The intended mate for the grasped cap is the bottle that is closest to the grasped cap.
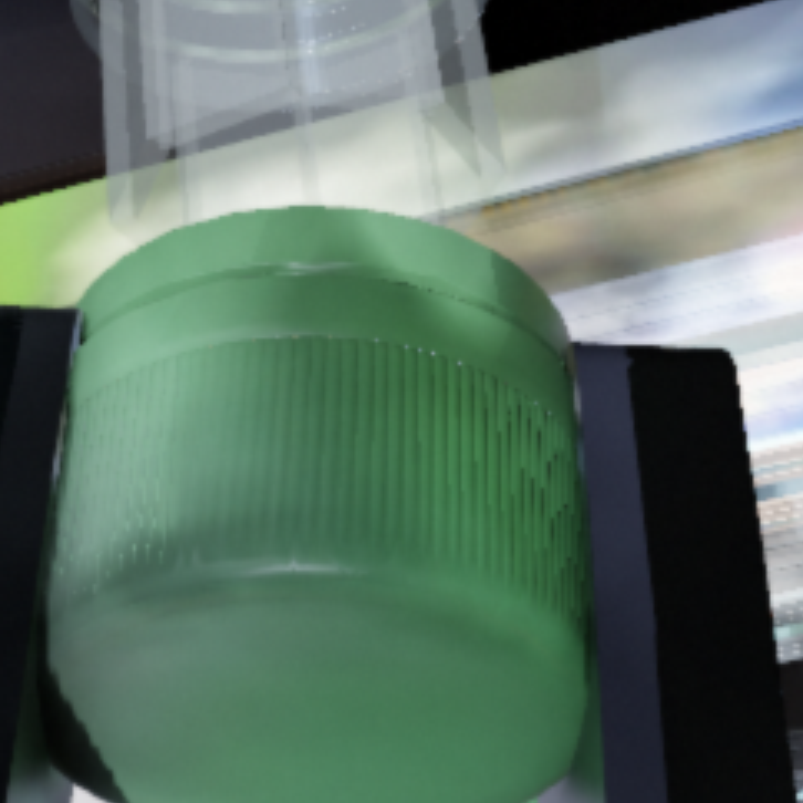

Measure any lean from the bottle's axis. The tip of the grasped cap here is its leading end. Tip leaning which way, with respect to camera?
Away from the camera.

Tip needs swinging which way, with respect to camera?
Toward the camera.

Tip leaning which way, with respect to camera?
Away from the camera.

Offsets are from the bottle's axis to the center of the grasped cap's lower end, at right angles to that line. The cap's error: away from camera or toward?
Toward the camera.

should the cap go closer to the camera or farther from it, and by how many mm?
farther from the camera, 1 mm

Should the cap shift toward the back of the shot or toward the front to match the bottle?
Toward the back

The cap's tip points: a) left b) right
b
